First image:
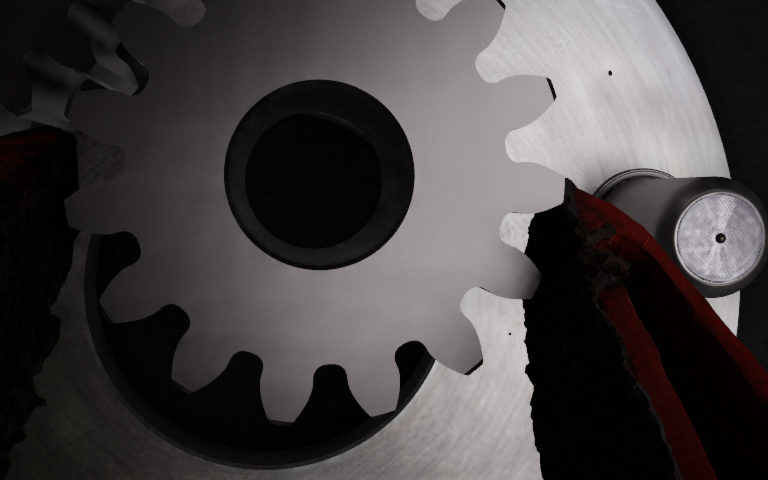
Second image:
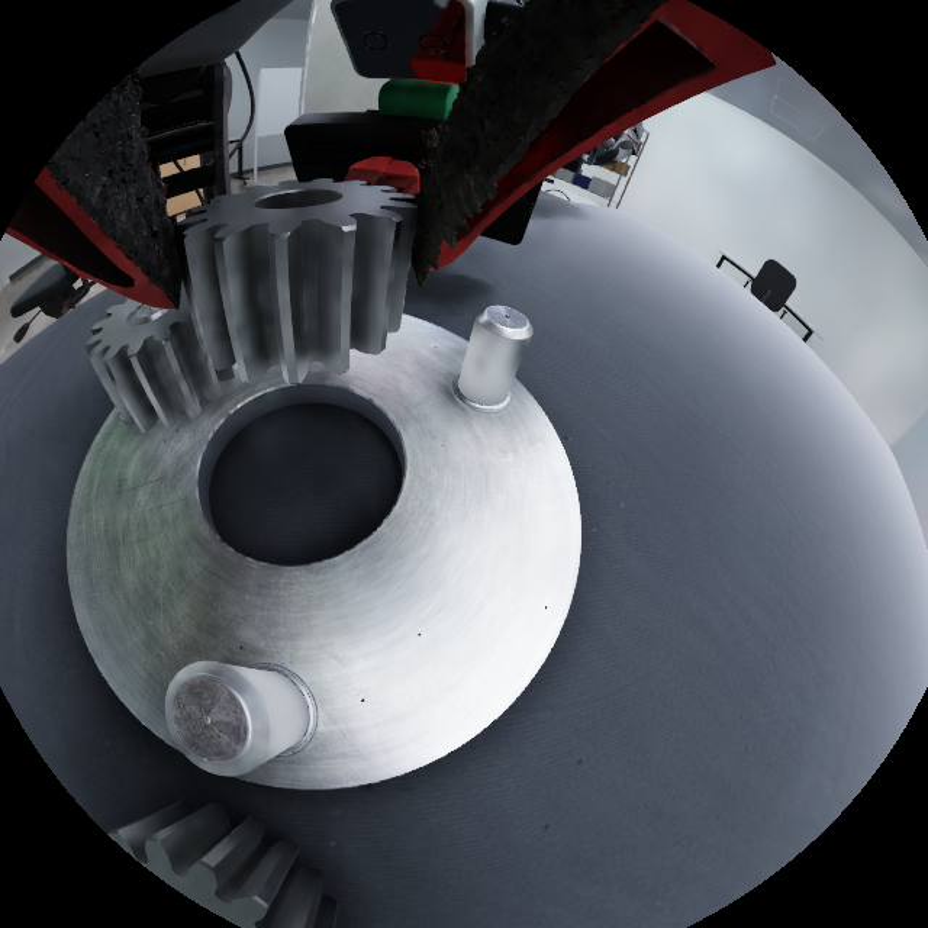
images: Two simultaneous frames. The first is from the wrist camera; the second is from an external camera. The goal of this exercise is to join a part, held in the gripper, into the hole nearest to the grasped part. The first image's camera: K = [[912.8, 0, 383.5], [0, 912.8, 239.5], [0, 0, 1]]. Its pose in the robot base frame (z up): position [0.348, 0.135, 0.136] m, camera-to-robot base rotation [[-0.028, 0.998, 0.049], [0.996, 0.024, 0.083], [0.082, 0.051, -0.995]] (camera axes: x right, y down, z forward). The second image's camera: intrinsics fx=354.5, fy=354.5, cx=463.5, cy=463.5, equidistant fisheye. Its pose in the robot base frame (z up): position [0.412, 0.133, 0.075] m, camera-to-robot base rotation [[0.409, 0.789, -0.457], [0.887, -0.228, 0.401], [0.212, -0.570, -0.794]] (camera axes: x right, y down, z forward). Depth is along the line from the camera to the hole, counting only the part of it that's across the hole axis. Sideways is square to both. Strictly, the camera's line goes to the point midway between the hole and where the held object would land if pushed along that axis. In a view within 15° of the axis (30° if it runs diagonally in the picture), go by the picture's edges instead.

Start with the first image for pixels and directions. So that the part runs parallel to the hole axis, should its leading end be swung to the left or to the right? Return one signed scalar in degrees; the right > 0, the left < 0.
+1
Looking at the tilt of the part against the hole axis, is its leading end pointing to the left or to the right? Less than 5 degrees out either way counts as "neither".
neither
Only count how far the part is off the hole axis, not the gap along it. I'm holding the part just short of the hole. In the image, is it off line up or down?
up
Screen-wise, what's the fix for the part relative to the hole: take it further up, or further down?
Take it further down on the screen.
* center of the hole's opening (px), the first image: (268, 287)
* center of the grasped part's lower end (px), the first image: (313, 180)
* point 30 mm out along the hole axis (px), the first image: (256, 316)
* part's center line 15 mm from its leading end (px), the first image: (317, 177)
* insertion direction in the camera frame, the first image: [-0.08, -0.05, 1.00]
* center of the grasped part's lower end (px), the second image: (299, 317)
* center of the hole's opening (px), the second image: (296, 457)
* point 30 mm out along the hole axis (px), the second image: (272, 352)
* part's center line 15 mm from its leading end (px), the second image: (296, 250)
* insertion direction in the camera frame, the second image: [-0.21, 0.57, 0.79]
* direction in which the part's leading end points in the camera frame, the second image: [-0.22, 0.58, 0.79]
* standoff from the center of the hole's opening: 27 mm
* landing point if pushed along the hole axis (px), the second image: (310, 407)
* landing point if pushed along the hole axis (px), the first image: (312, 183)
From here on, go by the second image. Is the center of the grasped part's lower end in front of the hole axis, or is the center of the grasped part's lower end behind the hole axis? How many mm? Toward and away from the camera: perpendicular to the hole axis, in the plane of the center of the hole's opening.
behind, 15 mm
